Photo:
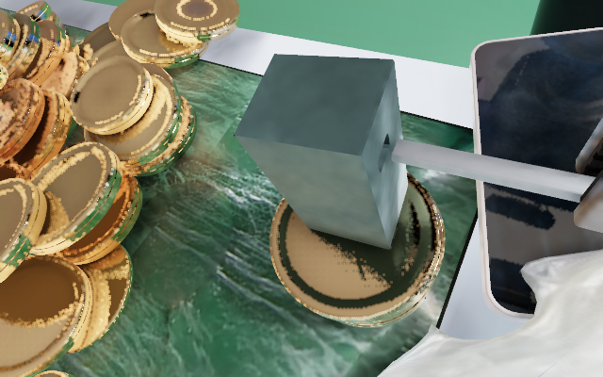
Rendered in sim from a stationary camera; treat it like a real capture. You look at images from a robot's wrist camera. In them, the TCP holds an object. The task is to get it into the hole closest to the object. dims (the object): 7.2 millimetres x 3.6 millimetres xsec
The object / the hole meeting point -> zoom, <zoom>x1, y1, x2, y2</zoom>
<zoom>330, 50, 510, 230</zoom>
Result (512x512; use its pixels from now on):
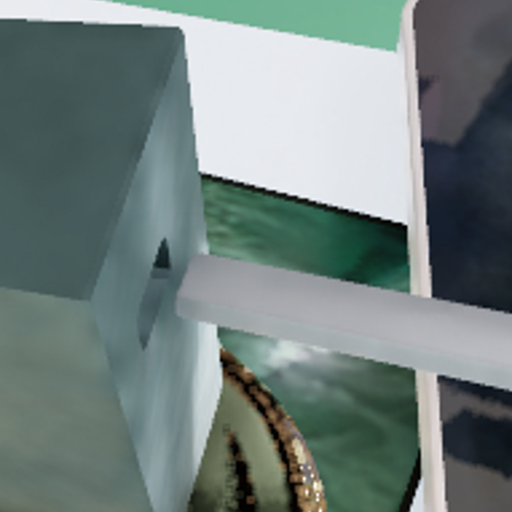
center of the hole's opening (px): [154, 294]

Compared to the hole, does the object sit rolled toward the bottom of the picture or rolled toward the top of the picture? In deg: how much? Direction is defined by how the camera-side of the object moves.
up, 12°
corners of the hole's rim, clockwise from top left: [165, 229], [171, 269], [143, 356], [135, 321]
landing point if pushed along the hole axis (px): [166, 280]

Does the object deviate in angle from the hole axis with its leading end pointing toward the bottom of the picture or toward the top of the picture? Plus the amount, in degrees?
up, 3°

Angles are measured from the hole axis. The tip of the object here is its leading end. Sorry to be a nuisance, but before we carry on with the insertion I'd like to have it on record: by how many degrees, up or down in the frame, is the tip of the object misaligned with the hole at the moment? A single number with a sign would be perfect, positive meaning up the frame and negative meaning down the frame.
+3°
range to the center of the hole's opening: 10.9 cm

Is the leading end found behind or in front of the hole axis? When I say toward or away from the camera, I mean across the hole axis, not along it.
behind
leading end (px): [182, 283]

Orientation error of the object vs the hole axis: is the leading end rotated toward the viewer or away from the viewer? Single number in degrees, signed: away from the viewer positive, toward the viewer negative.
-3
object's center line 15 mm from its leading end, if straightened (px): [332, 305]
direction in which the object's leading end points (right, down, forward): [-0.90, -0.25, 0.37]
